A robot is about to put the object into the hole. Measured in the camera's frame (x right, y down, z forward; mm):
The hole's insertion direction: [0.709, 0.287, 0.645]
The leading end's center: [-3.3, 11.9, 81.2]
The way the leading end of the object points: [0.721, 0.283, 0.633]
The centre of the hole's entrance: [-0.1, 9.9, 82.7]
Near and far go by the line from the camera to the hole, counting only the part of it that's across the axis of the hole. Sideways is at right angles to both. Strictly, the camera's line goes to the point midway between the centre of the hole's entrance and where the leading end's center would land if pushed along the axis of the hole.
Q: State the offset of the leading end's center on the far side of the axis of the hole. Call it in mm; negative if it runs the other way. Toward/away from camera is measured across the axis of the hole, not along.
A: 0.8
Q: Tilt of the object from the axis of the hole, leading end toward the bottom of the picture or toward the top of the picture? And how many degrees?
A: up, 0.3 degrees
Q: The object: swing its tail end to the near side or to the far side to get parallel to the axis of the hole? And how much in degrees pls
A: near side, 1.0 degrees
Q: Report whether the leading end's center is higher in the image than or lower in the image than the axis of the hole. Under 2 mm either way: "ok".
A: lower
